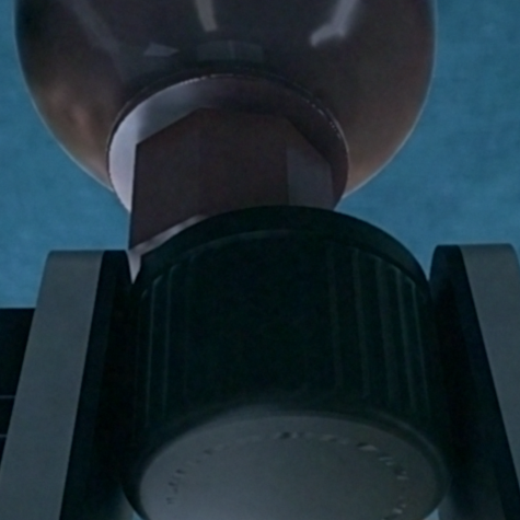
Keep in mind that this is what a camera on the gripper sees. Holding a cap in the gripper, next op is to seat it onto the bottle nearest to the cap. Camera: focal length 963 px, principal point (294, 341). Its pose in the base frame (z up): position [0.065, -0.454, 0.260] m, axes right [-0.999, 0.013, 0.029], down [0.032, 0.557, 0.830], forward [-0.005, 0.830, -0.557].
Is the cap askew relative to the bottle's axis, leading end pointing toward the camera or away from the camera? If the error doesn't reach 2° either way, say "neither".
Away
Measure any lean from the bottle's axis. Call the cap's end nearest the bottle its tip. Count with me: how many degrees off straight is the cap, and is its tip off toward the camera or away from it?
3 degrees, away from the camera.
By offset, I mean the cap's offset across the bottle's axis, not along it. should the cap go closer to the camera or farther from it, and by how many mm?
farther from the camera, 11.3 mm
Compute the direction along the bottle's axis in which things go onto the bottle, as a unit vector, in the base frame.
[0.00, 0.00, -1.00]
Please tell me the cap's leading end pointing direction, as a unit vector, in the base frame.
[0.01, 0.04, -1.00]
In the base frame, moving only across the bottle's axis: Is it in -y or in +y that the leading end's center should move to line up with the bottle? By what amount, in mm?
+y, 11.0 mm
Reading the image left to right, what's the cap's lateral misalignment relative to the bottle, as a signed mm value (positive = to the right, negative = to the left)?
+5.4 mm
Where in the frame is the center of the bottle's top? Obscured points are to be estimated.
(229, 287)
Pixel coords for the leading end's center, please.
(281, 315)
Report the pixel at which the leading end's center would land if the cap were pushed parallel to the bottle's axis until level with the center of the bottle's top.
(278, 222)
